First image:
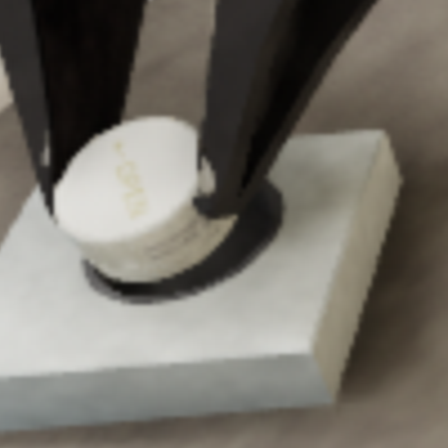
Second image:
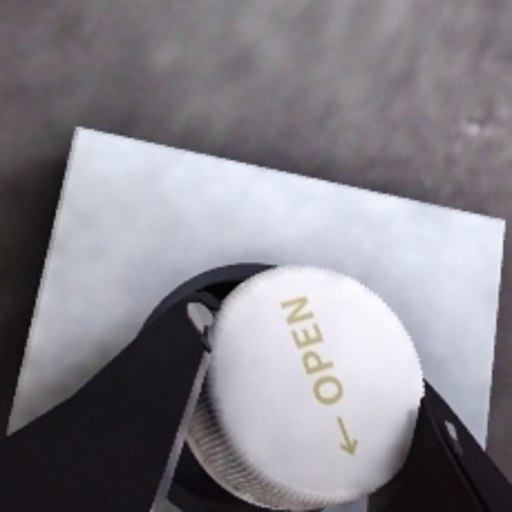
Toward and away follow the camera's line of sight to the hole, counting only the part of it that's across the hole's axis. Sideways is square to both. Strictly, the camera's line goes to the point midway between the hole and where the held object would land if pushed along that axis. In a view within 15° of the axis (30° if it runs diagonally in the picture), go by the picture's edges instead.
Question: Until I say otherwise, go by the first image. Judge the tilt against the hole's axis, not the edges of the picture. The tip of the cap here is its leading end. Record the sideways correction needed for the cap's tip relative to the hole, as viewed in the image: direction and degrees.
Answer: Left, 9°

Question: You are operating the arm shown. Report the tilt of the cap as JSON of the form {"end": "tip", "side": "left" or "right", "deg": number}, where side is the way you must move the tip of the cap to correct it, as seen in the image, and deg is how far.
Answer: {"end": "tip", "side": "left", "deg": 9}

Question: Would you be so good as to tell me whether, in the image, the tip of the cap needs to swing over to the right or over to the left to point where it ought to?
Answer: It needs to swing 9° over to the left.

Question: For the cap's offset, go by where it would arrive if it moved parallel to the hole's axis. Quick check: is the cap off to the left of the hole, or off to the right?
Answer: It's off to the left.

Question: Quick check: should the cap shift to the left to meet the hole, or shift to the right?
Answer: It should shift to the right.

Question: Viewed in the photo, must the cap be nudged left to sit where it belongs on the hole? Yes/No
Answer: No

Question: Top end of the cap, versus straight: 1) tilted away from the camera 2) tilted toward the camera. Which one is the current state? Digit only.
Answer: 2
